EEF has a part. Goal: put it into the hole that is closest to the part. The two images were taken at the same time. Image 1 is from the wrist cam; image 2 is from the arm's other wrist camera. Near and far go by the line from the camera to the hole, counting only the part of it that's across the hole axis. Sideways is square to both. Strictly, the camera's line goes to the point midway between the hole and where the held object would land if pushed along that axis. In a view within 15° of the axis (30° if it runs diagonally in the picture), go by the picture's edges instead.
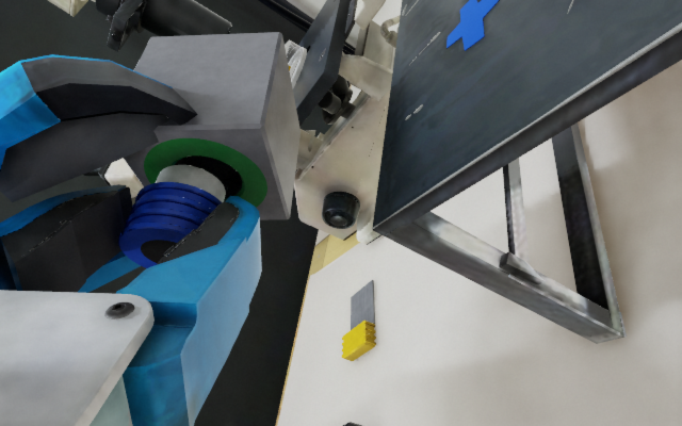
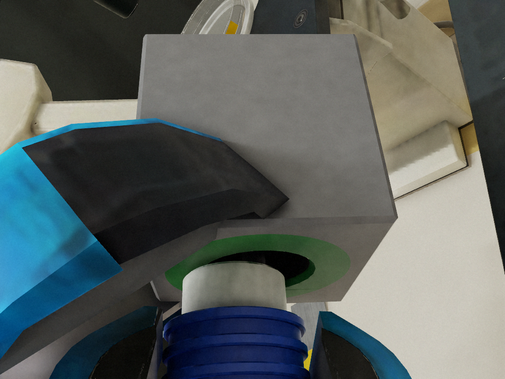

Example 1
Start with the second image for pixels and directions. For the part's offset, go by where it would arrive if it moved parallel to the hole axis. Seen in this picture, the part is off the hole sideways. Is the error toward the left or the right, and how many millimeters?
Toward the left, 7.5 mm
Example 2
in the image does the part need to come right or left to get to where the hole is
right
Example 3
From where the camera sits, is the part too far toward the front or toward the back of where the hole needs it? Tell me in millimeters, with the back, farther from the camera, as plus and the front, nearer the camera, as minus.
+1.4 mm
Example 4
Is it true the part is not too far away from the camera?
No
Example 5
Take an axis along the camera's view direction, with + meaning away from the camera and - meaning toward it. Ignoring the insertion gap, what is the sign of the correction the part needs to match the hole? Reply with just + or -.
-
